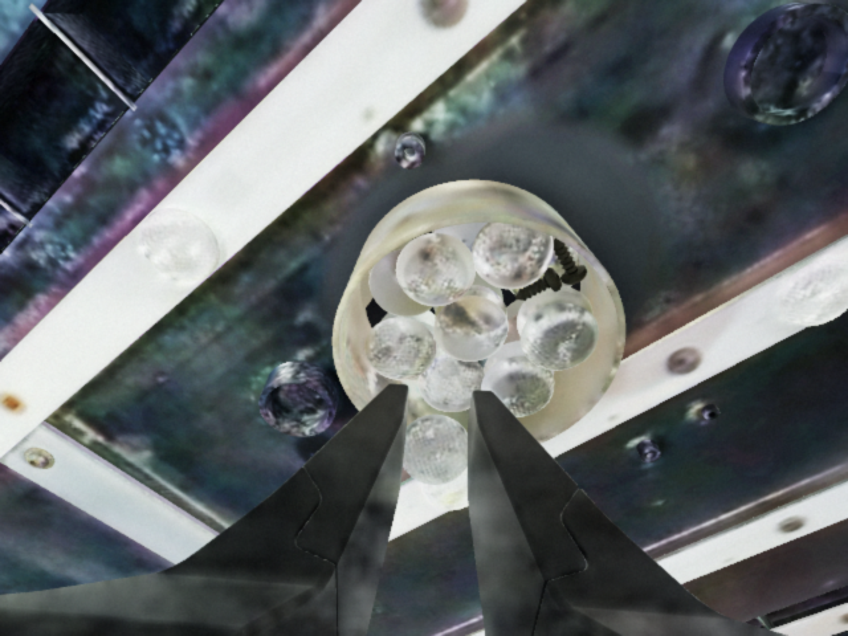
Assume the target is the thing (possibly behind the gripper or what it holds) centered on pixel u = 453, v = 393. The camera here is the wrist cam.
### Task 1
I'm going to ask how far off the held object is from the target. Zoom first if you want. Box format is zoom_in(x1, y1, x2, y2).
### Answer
zoom_in(350, 300, 550, 500)
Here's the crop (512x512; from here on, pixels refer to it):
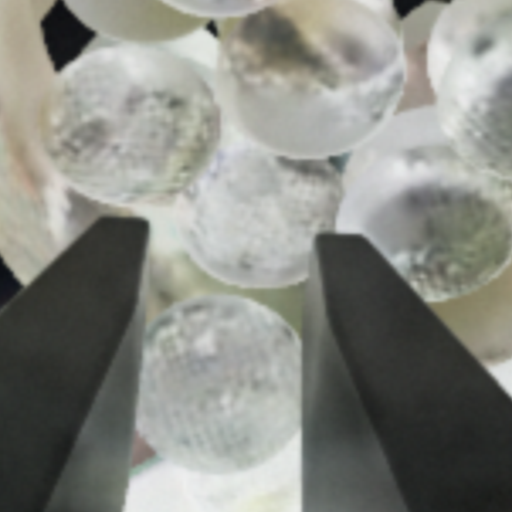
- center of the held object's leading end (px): (218, 380)
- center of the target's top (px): (265, 240)
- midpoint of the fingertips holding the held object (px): (218, 279)
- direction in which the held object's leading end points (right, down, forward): [0.01, -0.17, 0.99]
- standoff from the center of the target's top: 8.2 mm
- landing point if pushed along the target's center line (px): (217, 312)

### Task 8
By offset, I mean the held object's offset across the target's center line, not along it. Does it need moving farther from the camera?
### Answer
No.

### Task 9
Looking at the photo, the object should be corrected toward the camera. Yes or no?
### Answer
Yes

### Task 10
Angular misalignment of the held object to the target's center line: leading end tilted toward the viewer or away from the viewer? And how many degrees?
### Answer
22 degrees away
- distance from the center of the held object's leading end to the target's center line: 9.3 mm
